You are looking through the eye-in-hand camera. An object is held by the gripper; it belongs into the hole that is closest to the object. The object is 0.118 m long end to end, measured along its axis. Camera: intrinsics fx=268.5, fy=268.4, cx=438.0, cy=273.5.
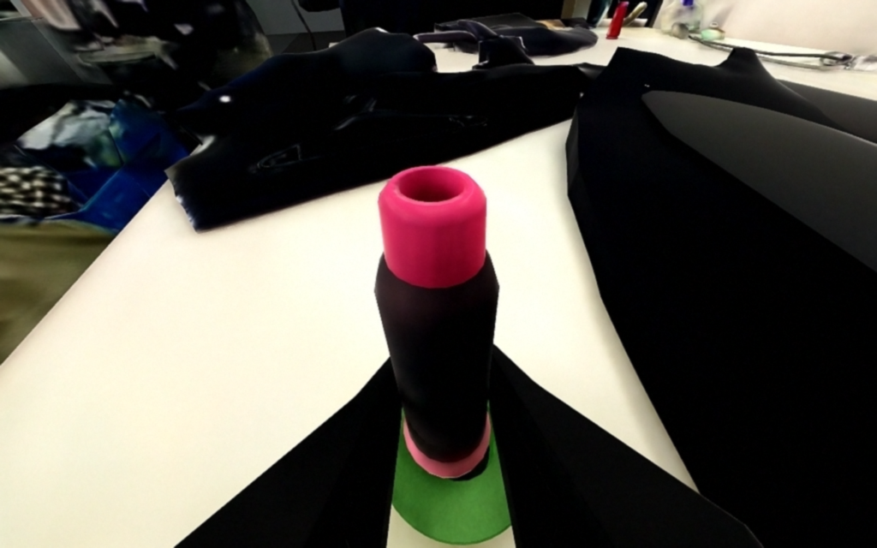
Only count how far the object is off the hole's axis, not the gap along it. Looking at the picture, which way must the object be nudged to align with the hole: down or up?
Up

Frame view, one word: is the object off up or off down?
down

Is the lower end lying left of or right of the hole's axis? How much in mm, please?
left, 5.2 mm

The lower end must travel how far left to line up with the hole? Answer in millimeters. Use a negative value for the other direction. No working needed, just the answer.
-5.2

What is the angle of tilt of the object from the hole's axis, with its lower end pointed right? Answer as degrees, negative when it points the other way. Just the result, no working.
0

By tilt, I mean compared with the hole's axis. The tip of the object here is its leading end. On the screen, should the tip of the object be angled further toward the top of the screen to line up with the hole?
Yes

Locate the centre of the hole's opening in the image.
(456, 429)

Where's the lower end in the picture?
(446, 425)

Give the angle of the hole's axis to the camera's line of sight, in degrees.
13°

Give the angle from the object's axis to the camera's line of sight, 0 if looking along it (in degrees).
16°

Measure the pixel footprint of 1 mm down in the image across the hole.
2.2

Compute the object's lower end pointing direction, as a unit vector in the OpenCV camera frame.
[0.03, 0.72, 0.70]

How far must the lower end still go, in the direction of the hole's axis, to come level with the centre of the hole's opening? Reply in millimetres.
Can't tell exactly from nearly end-on: roughly 13 to 31 mm. A side view would settle it.

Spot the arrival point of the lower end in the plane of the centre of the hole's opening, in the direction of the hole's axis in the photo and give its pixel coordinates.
(446, 433)
